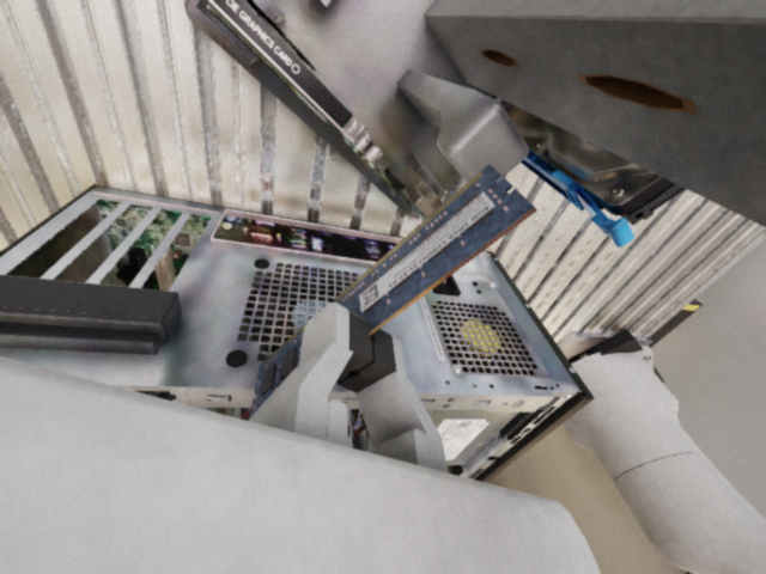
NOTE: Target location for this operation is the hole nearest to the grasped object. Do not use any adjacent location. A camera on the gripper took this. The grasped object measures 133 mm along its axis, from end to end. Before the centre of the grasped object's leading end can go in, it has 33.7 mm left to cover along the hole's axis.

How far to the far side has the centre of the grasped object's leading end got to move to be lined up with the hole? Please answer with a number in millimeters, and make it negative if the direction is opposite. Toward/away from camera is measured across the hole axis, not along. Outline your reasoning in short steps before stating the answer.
Leading end at [510, 184], hole at [626, 90]
Gap along the axis ≈ 33.7 mm
Pushed straight in, it lands at [629, 85]
Its miss has a component of 5.3 px to the near side
Scale that way ≈ 2.18 px/mm
Offset = 5.3 / 2.18 = 2.4 mm
Final answer: 2.4
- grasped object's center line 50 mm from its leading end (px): [386, 285]
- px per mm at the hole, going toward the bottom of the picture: 4.0
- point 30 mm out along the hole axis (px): [522, 177]
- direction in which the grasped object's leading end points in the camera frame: [0.71, -0.58, -0.40]
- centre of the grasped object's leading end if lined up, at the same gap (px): [511, 186]
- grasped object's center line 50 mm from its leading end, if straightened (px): [387, 287]
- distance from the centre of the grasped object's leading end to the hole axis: 2.5 mm
